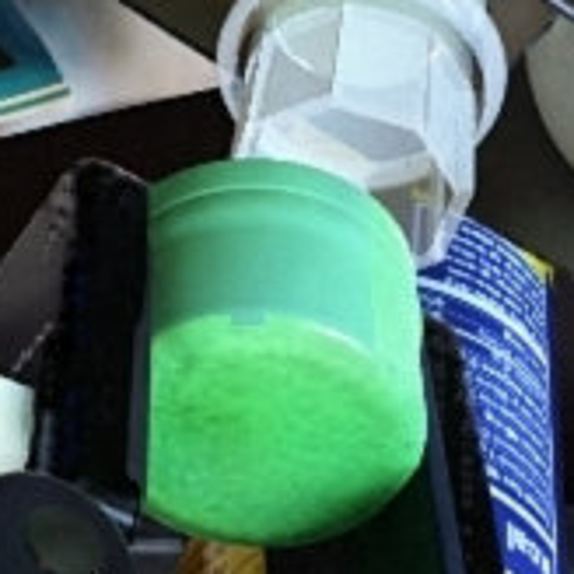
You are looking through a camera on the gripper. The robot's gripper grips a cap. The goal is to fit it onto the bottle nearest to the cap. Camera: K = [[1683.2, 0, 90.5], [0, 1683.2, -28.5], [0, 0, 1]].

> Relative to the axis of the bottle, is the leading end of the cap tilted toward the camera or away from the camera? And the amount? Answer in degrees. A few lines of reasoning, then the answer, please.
Leading end at [255, 280]
10 mm back along its center line: [256, 368]
If it were straight, that would be at [241, 367]
The difference has a component of 0.8 px toward the camera
At about 9.29 px/mm, that's 0.8 / 9.29 = 0.1 mm
Its tail end leans asin(0.1 / 10) = 1° that way, so its leading end points away from the camera
Answer: 1° away
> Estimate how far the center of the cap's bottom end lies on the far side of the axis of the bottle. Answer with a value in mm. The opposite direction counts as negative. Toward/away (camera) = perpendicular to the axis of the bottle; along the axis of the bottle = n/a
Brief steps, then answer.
Leading end at [255, 280], bottle at [345, 194]
Gap along the axis ≈ 6.7 mm
Pushed straight on, it lands at [264, 227]
Its miss has a component of 44.5 px away from the camera
Scale that way ≈ 9.11 px/mm
Offset = 44.5 / 9.11 = 4.9 mm
Answer: +4.9
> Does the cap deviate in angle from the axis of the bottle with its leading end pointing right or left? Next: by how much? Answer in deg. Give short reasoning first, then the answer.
Leading end at [255, 280]
10 mm back along its center line: [256, 368]
If it were straight, that would be at [241, 367]
The difference has a component of 15.0 px right
At about 13.03 px/mm, that's 15.0 / 13.03 = 1.2 mm
Its tail end leans asin(1.2 / 10) = 7° that way, so its leading end points left
Answer: 7° left
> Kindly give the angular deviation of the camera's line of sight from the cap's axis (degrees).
42
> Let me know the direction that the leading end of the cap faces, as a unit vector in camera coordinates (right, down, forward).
[0.08, -0.53, 0.84]
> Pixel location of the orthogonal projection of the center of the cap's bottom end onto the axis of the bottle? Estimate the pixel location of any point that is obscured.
[339, 247]
